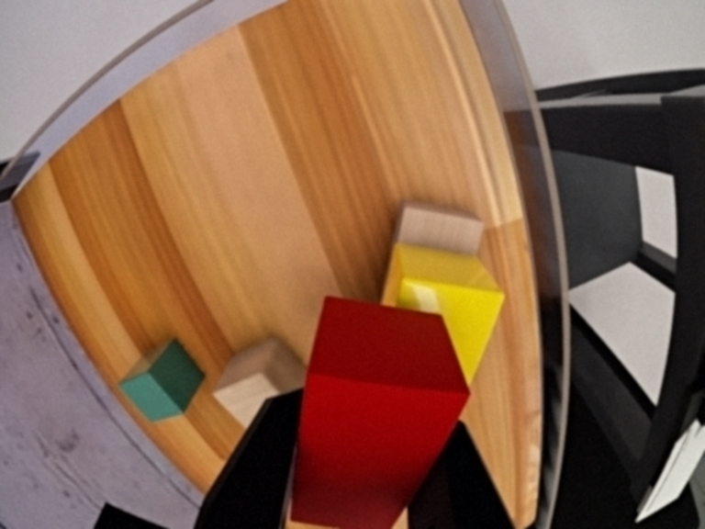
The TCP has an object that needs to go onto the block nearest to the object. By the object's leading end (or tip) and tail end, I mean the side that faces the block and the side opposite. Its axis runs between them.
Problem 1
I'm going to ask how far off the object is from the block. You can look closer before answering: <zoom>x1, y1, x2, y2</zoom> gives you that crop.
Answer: <zoom>170, 89, 610, 529</zoom>
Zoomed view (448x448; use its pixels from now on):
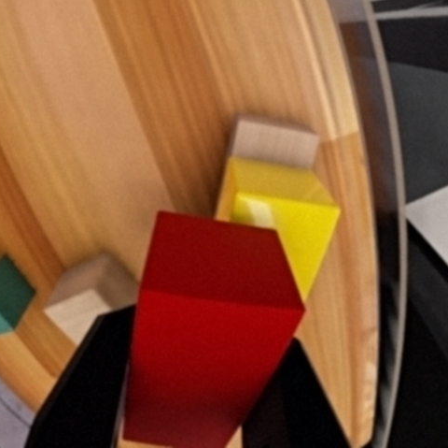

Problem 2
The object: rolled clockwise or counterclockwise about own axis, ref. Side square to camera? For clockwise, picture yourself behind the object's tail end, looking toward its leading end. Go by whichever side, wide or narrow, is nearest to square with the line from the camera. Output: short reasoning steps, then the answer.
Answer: Across its leading end, its midline runs from [142, 303] to [246, 318]
Square to the camera, that would run from [142, 310] to [248, 311]
So it's rolled about 10° clockwise
Answer: Clockwise

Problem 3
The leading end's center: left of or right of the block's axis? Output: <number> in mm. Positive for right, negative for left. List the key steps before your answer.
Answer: Leading end at [195, 311], block at [262, 293]
Gap along the axis ≈ 7.9 mm
Pushed straight on, it lands at [196, 293]
Its miss has a component of 65.8 px left
Scale that way ≈ 3.37 px/mm
Offset = 65.8 / 3.37 = 19.5 mm
Answer: -19.5

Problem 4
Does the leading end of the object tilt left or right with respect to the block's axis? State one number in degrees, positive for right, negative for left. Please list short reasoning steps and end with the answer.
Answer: Leading end at [195, 311]
20 mm back along its center line: [194, 368]
If it were straight, that would be at [192, 367]
The difference has a component of 1.7 px right
At about 4.23 px/mm, that's 1.7 / 4.23 = 0.4 mm
Its tail end leans asin(0.4 / 20) = 1° that way, so its leading end points left
Answer: -1

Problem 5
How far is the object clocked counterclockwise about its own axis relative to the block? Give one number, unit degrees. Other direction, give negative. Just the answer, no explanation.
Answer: -1

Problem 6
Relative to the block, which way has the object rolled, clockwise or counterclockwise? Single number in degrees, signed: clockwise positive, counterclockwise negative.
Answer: 1

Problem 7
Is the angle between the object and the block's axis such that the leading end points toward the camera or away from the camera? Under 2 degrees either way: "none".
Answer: none

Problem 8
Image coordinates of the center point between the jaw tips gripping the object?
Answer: [195, 342]

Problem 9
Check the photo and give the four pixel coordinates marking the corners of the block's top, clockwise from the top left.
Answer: [235, 191], [343, 209], [278, 360], [194, 353]

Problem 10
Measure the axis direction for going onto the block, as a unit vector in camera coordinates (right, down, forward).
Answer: [0.05, -0.37, 0.93]

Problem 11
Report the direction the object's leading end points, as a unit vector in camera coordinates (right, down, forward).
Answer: [0.03, -0.38, 0.93]

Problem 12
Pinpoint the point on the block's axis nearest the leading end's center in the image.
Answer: [265, 311]
